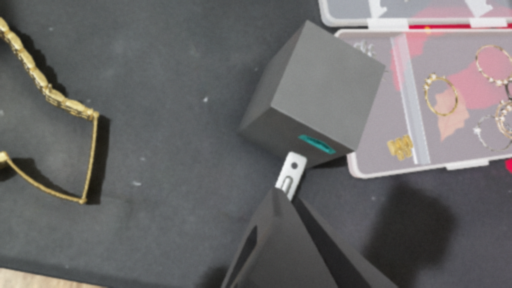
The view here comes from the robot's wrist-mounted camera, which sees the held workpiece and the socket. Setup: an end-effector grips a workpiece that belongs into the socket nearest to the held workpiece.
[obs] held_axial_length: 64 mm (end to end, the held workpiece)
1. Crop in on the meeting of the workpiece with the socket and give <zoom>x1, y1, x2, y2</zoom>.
<zoom>260, 100, 360, 200</zoom>
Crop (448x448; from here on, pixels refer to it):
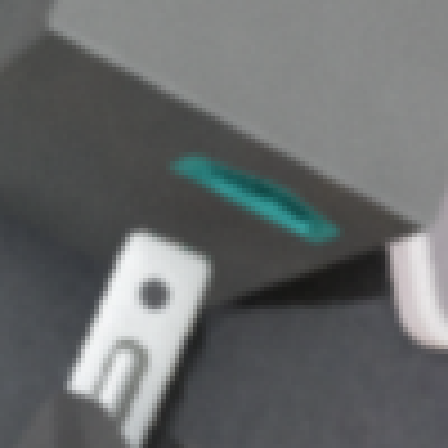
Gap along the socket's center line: 6 mm
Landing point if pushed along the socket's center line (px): (201, 173)
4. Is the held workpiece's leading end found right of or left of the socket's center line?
Left
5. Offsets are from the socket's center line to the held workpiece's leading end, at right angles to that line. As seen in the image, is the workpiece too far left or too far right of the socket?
Too far left
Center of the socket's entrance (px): (261, 197)
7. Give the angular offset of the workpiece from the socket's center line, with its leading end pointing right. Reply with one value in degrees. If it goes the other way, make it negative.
1
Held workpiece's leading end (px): (173, 243)
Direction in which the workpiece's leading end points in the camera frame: [0.38, -0.91, 0.18]
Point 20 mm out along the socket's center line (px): (169, 441)
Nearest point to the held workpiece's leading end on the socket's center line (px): (235, 268)
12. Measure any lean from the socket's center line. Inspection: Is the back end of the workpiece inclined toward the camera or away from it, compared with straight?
The back end is inclined 8° away from the camera.
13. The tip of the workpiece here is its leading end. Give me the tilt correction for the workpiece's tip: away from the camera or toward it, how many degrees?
Away from the camera, 8°
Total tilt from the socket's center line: 8°
